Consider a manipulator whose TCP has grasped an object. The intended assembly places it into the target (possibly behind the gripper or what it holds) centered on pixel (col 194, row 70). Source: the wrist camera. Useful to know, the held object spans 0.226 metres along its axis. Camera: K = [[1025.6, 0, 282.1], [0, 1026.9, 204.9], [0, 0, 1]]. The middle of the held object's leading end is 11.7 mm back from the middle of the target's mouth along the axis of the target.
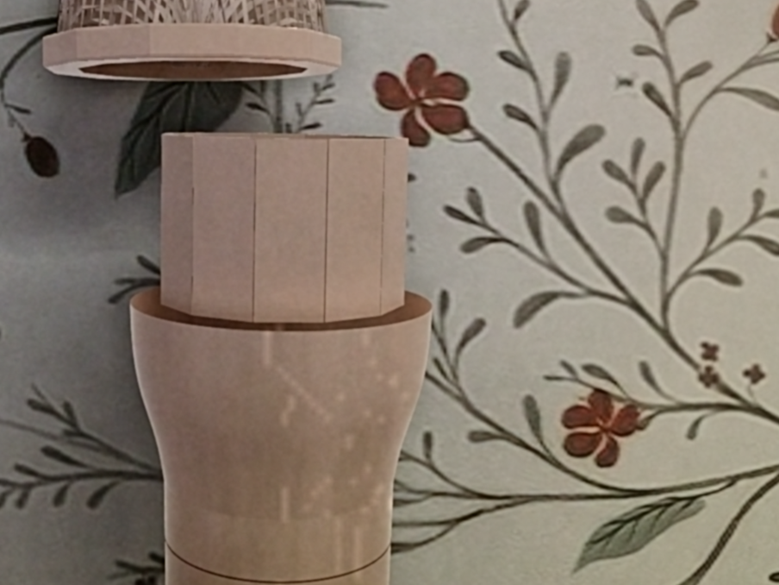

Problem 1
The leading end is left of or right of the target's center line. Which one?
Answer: Right
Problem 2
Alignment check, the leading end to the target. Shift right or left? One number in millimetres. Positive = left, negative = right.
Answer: 14.3
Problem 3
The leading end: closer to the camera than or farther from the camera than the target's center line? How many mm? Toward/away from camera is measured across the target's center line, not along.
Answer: Closer, 25.4 mm
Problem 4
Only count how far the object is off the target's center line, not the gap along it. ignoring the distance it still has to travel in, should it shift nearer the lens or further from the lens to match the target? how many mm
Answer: further from the lens, 25.4 mm
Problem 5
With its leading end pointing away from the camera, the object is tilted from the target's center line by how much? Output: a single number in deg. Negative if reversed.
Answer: -2.2
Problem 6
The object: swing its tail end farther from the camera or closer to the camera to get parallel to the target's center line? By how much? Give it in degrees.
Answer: Closer, 2.2°
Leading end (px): [284, 135]
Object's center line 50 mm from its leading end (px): [278, 461]
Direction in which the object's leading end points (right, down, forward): [0.02, -1.00, -0.09]
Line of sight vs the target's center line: 85.4°
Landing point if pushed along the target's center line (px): [283, 56]
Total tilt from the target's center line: 2.4°
